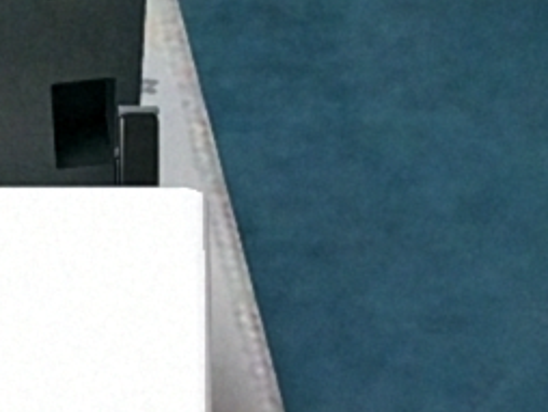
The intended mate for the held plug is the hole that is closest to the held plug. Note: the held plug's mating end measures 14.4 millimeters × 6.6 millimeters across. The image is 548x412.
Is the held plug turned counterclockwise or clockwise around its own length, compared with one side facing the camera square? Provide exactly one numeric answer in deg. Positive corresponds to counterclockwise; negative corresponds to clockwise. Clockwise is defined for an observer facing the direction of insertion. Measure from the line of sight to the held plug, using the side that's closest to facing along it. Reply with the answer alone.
-4
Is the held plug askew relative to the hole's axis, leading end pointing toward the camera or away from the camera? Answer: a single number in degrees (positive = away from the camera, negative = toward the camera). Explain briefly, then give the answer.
Leading end at (135, 128)
30 mm back along its center line: (135, 296)
If it were straight, that would be at (162, 268)
The difference has a component of 30.2 px away from the camera
At about 3.79 px/mm, that's 30.2 / 3.79 = 8.0 mm
Its tail end leans asin(8.0 / 30) = 15° that way, so its leading end points toward the camera
So: -15
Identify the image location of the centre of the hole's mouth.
(84, 126)
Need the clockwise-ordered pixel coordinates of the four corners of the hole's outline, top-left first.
(50, 83), (115, 76), (114, 163), (55, 169)
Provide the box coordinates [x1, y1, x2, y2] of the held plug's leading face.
[114, 104, 159, 151]
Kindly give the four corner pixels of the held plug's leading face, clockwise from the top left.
(118, 104), (159, 104), (151, 151), (114, 151)
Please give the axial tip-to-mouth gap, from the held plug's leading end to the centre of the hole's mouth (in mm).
3.3
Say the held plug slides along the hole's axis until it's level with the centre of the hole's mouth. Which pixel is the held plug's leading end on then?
(133, 114)
